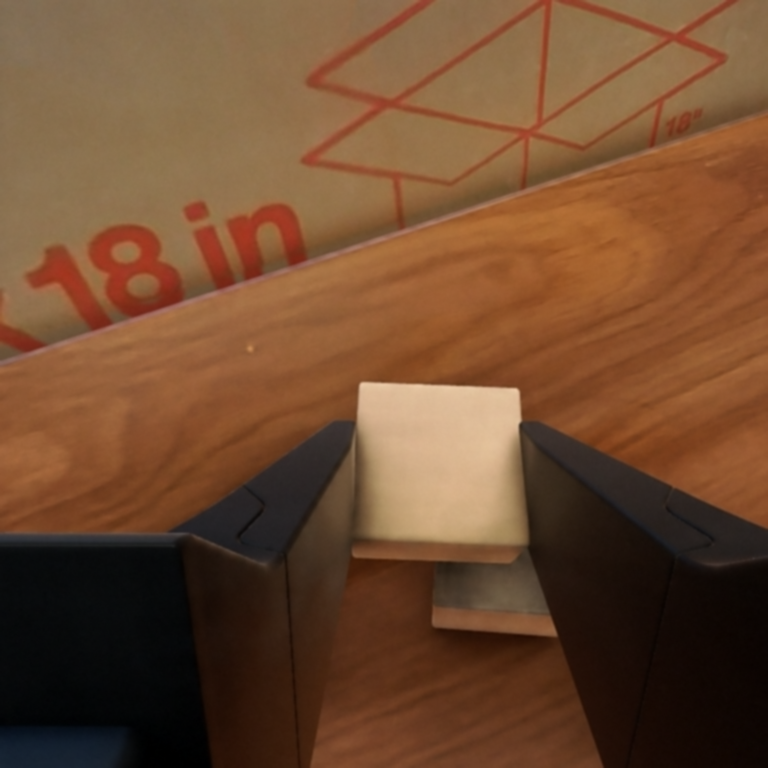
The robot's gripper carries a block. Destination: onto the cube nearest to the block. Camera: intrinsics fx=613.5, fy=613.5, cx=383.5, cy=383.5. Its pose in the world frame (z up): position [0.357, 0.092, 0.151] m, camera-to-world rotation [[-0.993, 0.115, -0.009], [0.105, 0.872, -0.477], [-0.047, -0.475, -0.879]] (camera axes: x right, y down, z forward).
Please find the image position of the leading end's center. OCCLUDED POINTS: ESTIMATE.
(432, 486)
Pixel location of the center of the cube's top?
(509, 535)
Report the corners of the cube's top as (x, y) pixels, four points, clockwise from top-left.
(439, 460), (580, 470), (588, 621), (431, 606)
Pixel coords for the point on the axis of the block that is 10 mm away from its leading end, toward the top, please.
(436, 469)
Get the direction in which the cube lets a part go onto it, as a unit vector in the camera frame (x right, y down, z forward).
[0.05, 0.47, 0.88]
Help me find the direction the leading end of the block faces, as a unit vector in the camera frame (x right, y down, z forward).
[-0.01, 0.45, 0.89]
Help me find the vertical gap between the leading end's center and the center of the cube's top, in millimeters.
7.8
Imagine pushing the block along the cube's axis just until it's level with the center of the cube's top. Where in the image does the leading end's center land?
(431, 498)
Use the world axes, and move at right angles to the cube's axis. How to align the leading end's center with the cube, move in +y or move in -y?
+y
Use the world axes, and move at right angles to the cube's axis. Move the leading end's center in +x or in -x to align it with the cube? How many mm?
14.1 mm -x
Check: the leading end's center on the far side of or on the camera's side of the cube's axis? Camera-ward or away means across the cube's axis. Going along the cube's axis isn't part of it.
Far side
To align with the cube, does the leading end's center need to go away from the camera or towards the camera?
Towards
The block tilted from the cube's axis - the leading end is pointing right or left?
Left
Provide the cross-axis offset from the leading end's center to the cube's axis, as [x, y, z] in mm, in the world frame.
[-14.1, 9.1, 0.0]
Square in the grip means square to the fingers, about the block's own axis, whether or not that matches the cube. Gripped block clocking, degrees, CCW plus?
-2°
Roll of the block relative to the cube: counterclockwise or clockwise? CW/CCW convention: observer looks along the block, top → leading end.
Counterclockwise
